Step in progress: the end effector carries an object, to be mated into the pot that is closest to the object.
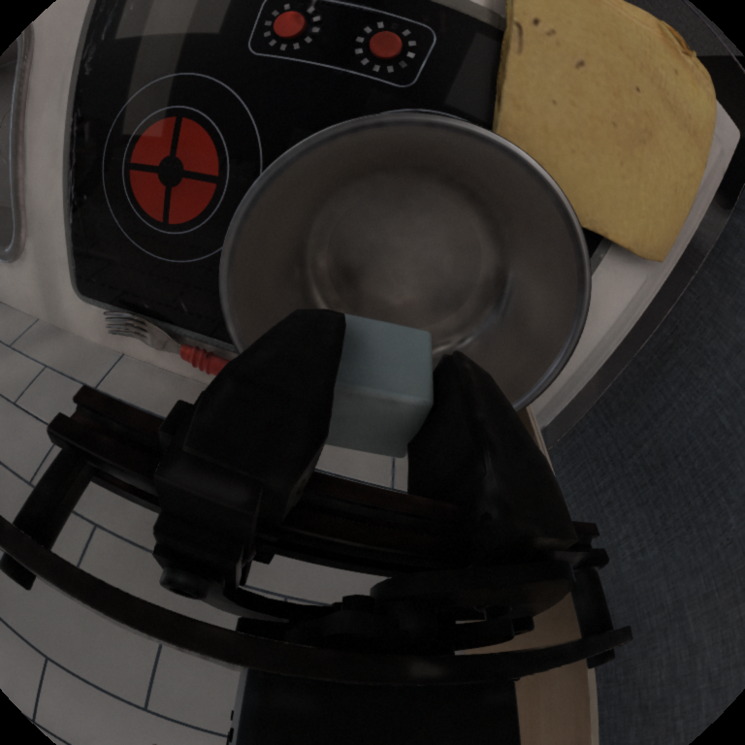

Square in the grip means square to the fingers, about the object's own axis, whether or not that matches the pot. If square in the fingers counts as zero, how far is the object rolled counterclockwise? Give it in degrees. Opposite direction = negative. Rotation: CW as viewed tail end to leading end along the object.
10

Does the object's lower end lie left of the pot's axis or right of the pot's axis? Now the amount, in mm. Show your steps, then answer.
Leading end at (377, 353), pot at (407, 322)
Gap along the axis ≈ 12.7 mm
Pushed straight in, it lands at (379, 329)
Its miss has a component of 27.1 px left
Scale that way ≈ 3.31 px/mm
Offset = 27.1 / 3.31 = 8.2 mm
=> 8.2 mm left

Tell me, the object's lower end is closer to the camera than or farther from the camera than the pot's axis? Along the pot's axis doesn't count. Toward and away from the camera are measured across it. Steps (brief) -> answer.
Leading end at (377, 353), pot at (407, 322)
Gap along the axis ≈ 12.7 mm
Pushed straight in, it lands at (379, 329)
Its miss has a component of 7.8 px farther from the camera
Scale that way ≈ 2.81 px/mm
Offset = 7.8 / 2.81 = 2.8 mm
=> farther

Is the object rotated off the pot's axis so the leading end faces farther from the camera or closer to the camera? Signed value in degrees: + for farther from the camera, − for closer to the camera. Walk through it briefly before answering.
If it were straight, the object would be seen about 37° from end-on
It's seen about 43° from end-on
Its tail end leans 43 - 37 = 6° farther from the camera, so its leading end points closer to the camera
=> -6

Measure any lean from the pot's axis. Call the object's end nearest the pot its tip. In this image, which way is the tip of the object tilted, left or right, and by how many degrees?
Right, 2 degrees

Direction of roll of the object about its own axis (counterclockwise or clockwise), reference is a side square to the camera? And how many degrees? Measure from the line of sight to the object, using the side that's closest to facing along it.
5° clockwise
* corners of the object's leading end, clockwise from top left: (339, 309), (432, 329), (408, 390), (330, 375)
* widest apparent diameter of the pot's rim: 356 px
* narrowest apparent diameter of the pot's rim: 315 px
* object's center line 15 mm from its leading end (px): (371, 395)
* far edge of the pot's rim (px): (398, 441)
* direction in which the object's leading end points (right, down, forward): [0.10, -0.72, 0.69]
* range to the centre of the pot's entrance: 10.1 cm
